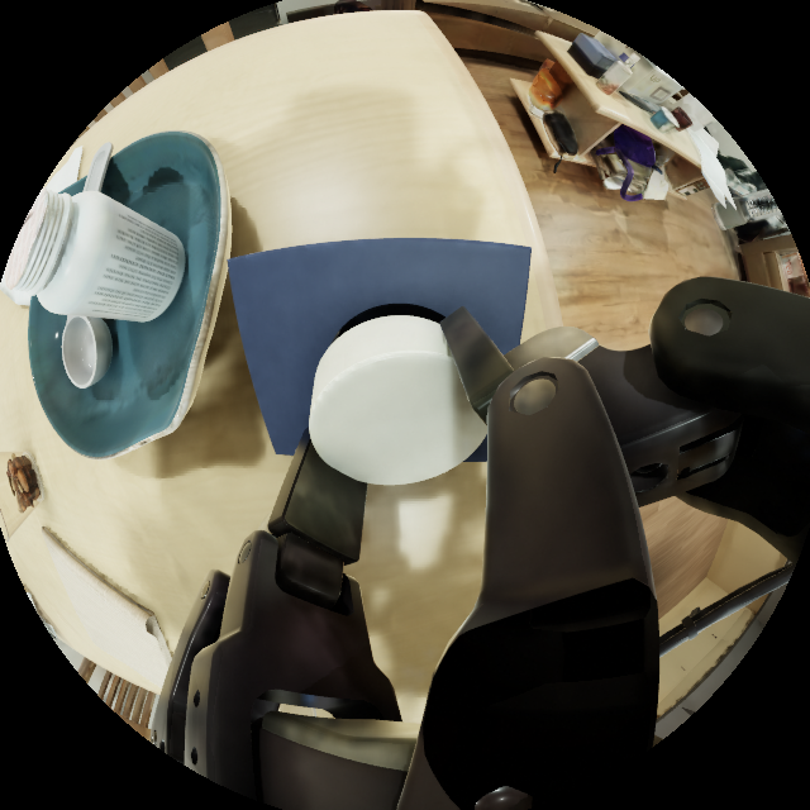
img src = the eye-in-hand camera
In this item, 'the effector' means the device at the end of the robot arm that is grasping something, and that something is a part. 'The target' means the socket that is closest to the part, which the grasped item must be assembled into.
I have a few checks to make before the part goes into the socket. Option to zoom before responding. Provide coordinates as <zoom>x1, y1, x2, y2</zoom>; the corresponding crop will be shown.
<zoom>250, 270, 530, 550</zoom>
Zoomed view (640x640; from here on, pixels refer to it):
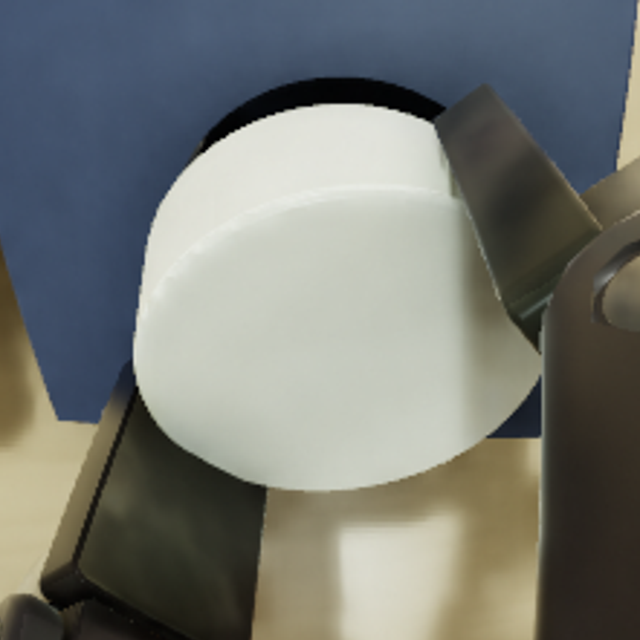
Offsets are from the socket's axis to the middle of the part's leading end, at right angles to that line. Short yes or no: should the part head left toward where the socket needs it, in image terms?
No
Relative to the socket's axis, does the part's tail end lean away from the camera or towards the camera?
Away
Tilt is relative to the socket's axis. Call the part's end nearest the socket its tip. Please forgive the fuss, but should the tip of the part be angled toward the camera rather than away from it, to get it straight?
No
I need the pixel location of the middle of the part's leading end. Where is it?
(332, 272)
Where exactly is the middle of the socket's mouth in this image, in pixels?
(342, 250)
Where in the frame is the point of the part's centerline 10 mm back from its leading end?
(343, 329)
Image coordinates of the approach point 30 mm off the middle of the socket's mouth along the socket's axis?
(323, 407)
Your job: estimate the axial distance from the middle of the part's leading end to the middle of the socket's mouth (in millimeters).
6.1 mm
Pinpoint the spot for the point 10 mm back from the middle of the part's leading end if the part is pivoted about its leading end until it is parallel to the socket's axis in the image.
(325, 319)
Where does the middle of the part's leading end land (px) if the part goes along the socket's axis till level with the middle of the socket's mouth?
(335, 248)
